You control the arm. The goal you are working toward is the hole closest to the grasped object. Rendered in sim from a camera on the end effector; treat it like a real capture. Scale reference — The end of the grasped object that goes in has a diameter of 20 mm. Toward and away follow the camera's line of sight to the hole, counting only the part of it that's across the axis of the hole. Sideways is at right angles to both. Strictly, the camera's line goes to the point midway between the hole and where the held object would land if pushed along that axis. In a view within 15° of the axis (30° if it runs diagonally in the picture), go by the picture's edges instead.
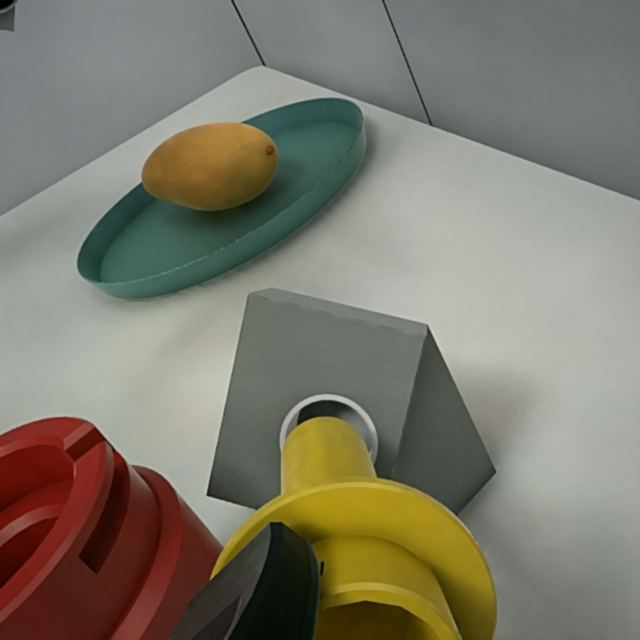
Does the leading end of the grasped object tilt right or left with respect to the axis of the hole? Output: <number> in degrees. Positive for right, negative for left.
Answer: -12.8

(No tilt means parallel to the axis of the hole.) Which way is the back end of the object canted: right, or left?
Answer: It's canted right.

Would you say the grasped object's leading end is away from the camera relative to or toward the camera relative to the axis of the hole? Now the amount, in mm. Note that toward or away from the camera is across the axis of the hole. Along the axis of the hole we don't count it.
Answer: Away, 1 mm

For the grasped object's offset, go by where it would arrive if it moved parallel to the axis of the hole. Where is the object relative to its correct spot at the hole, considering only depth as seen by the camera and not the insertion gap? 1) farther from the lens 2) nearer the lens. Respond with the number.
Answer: 1

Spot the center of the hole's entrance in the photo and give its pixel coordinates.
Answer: x=328, y=443

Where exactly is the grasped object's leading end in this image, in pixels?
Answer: x=324, y=457

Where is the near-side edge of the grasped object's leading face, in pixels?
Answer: x=344, y=419

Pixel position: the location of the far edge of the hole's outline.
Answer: x=308, y=480

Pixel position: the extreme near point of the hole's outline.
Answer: x=348, y=405

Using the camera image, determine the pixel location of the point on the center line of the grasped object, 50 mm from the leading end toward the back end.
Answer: x=343, y=568

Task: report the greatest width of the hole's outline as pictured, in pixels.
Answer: 89 px

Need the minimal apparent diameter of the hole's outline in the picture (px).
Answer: 85 px

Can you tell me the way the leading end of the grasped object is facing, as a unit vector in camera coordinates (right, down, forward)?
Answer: [-0.05, -0.17, 0.98]

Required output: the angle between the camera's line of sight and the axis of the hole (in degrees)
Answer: 17.4°

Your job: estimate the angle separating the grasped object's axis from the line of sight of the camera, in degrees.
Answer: 21.2°

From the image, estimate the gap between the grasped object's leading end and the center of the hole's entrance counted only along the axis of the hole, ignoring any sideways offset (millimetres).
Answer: 9 mm

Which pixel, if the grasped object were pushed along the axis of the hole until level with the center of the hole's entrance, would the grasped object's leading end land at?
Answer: x=329, y=447
